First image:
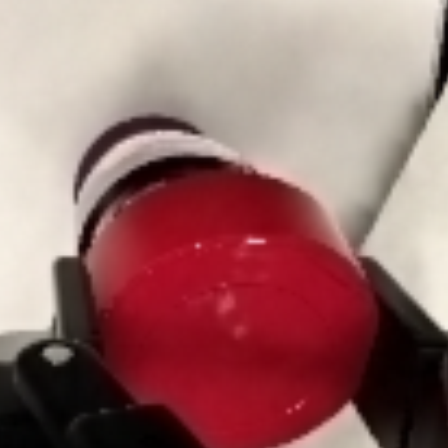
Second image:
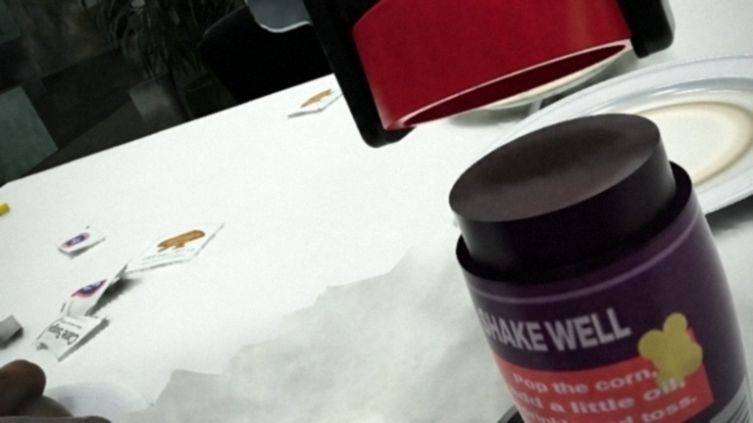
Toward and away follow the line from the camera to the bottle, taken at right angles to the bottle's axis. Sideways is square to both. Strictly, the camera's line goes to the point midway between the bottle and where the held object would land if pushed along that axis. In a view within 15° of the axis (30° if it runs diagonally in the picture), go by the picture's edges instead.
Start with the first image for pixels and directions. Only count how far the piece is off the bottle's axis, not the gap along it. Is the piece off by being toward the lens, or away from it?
Toward the lens, 1.9 mm.
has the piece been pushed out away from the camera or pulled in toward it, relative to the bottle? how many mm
pulled in toward the camera, 1.9 mm
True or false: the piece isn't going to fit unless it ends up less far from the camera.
False
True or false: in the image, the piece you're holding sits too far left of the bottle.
False
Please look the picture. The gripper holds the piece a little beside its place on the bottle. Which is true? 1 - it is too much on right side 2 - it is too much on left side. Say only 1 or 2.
1
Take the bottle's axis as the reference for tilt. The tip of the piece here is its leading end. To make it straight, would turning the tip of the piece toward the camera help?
No
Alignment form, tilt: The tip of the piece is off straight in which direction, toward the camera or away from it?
The tip is off straight by 20° toward the camera.
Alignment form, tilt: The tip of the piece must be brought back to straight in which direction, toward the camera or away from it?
The tip must be brought back 20° away from the camera.
